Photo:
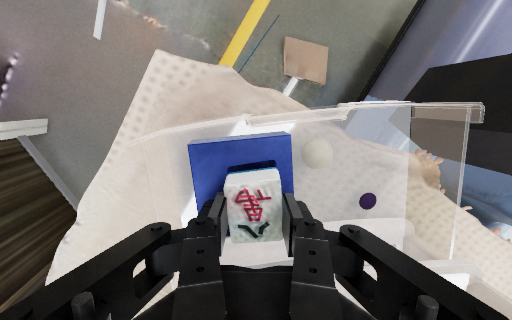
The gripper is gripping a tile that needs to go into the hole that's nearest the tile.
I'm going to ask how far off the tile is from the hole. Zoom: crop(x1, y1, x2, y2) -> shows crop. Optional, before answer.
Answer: crop(200, 140, 310, 250)
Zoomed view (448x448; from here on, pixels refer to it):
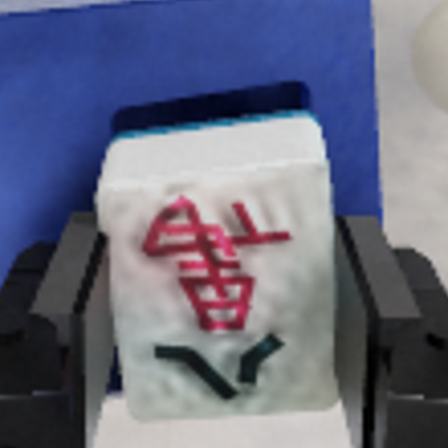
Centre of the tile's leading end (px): (223, 235)
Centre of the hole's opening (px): (220, 214)
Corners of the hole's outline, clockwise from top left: (106, 101), (310, 79), (326, 320), (135, 344)
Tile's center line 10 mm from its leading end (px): (223, 268)
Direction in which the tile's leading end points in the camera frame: [0.00, -0.37, 0.93]
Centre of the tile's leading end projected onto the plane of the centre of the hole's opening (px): (218, 216)
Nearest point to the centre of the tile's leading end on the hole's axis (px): (225, 233)
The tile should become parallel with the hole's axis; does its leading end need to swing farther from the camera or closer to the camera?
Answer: Farther
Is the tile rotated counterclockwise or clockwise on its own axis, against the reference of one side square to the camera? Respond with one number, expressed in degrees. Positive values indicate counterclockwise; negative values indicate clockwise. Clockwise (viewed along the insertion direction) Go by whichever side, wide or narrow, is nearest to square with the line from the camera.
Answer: +5
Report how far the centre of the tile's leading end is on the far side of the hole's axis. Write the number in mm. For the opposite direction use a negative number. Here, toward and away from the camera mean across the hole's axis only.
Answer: 0
